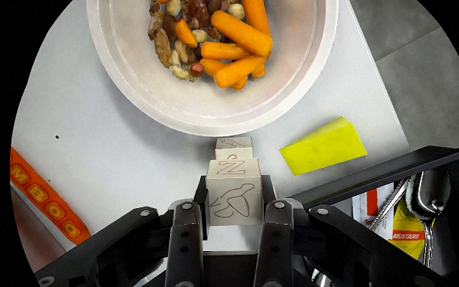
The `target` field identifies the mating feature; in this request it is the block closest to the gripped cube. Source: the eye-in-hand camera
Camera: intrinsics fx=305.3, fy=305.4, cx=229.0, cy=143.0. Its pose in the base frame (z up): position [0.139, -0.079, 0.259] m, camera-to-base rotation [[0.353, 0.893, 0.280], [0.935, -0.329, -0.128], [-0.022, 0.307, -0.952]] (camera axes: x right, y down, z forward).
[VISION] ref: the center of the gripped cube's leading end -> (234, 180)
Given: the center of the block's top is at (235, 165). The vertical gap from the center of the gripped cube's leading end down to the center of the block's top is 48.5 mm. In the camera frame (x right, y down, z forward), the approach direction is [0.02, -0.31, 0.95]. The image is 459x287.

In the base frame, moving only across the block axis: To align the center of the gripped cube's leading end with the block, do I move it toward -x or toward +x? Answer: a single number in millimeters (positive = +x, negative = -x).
8.6
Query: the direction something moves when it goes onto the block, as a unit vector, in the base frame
[0.00, 0.00, -1.00]
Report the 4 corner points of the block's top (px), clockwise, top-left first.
(214, 149), (253, 146), (254, 181), (217, 183)
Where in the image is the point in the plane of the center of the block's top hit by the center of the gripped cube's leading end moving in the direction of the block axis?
(235, 154)
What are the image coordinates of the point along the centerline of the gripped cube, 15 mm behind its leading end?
(234, 190)
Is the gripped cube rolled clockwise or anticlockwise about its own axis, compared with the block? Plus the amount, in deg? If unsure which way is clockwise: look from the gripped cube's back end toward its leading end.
1° clockwise
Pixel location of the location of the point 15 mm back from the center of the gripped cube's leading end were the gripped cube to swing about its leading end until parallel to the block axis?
(234, 190)
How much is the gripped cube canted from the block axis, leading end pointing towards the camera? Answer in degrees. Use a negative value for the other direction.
0
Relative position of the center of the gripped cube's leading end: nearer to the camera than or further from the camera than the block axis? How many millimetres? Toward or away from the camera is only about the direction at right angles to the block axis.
9.2 mm nearer
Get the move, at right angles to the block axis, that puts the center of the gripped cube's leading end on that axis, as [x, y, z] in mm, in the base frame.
[8.6, -3.3, 0.0]
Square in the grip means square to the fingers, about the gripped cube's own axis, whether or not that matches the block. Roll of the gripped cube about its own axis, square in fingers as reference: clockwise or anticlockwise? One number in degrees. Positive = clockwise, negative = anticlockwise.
-1
